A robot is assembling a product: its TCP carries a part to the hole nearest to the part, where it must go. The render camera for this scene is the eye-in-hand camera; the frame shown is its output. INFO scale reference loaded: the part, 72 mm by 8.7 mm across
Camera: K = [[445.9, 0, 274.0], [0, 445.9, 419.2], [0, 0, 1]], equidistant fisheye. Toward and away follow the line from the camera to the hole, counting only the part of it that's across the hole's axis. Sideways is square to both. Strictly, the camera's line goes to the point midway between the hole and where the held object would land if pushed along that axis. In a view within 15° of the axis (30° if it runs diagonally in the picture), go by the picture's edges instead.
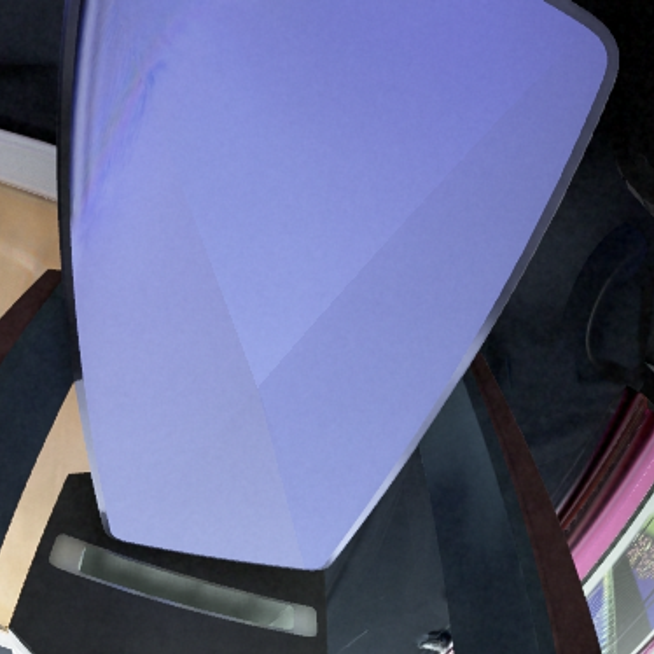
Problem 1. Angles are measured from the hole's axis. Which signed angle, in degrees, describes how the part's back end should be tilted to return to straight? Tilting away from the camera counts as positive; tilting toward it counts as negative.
+12°
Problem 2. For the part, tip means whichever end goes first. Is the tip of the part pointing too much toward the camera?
No
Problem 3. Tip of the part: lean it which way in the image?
Left
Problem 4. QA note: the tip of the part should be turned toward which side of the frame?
Left
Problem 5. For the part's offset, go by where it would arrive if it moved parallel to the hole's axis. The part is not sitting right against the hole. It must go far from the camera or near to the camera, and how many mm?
Near to the camera, by 14.2 mm.
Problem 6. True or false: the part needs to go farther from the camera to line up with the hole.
False
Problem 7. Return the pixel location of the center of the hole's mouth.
[191, 593]
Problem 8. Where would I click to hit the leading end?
[217, 548]
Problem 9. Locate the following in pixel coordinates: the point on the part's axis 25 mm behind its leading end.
[226, 509]
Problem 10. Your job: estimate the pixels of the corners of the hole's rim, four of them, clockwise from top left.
[84, 545], [293, 606], [293, 630], [76, 570]
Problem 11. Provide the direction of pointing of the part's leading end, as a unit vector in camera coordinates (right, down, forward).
[-0.20, 0.66, 0.72]
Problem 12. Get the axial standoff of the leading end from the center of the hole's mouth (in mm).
8.5
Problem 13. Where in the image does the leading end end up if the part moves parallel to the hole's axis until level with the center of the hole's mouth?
[208, 559]
